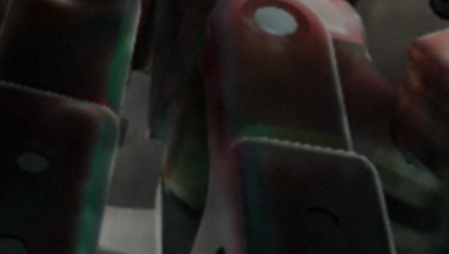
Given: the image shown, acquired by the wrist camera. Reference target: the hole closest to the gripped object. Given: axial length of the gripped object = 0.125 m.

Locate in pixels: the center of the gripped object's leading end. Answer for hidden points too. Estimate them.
(124, 64)
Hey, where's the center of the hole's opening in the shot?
(108, 128)
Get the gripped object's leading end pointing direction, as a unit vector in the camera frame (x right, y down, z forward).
[-0.20, 0.96, 0.21]
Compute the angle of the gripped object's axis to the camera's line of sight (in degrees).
75 deg
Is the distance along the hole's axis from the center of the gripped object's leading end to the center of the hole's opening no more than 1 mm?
No
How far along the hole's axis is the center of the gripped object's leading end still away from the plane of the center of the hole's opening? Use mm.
5 mm
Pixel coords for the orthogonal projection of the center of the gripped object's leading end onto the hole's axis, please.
(116, 98)
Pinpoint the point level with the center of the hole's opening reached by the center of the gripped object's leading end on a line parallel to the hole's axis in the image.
(116, 94)
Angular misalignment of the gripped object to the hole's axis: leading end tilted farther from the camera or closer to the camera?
Closer
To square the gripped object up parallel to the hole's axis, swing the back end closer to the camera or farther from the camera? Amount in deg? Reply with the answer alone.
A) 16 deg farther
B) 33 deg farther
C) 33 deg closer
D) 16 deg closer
D
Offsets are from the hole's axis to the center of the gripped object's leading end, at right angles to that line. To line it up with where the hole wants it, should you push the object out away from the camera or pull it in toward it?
Pull in
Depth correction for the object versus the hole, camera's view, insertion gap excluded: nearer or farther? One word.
nearer
